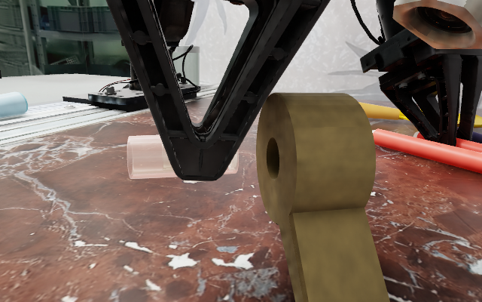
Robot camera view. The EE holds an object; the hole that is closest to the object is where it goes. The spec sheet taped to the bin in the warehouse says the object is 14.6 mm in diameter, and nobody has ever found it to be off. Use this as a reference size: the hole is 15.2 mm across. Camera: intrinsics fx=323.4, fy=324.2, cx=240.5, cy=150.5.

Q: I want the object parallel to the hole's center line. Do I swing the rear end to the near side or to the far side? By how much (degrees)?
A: 1° to the near side
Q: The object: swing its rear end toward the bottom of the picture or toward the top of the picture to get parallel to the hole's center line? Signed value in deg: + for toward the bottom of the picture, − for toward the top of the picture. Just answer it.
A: 0
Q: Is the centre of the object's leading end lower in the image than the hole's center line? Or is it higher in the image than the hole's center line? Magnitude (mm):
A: 2 mm higher
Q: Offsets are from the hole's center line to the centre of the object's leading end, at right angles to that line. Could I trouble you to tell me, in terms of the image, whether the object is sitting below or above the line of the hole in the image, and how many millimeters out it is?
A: Above, 2 mm
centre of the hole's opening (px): [272, 158]
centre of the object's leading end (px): [235, 153]
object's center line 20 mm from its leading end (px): [177, 155]
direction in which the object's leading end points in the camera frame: [0.98, -0.03, 0.20]
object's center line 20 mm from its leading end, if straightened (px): [177, 155]
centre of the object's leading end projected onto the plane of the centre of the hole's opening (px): [270, 152]
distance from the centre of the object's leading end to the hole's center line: 3 mm
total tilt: 1°
